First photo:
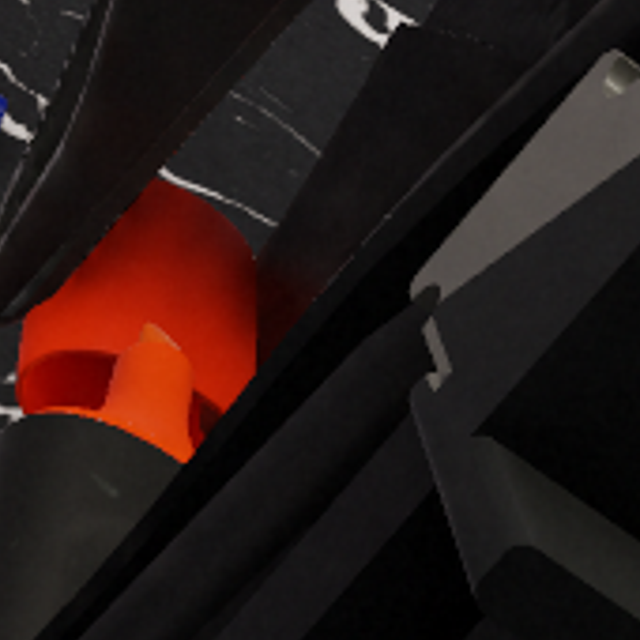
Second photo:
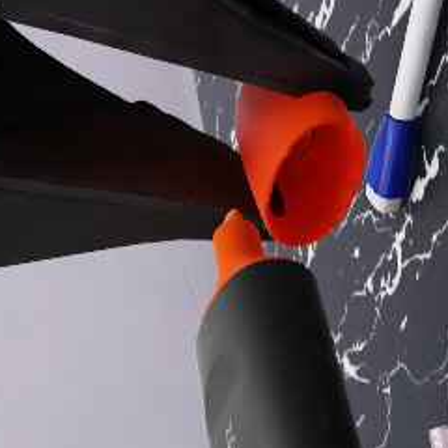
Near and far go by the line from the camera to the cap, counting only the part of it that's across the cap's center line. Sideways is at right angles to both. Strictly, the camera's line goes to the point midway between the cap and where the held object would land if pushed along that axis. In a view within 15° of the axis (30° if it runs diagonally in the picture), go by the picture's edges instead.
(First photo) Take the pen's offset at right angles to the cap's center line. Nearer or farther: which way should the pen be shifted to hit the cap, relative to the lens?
Farther
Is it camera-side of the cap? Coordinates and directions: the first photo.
Yes.
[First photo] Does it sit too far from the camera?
No.
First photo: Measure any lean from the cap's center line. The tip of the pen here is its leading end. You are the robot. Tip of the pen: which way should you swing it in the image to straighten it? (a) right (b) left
b
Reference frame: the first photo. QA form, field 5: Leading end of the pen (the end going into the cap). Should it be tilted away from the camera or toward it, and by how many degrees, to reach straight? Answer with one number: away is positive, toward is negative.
-5°
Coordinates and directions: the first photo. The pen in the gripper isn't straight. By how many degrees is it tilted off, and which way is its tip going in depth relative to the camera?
5°, tip away from the camera
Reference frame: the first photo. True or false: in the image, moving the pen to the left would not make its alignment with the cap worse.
True
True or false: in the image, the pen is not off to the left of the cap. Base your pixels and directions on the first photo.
True
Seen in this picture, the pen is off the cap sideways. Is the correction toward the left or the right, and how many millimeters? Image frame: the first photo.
Toward the left, 2 mm
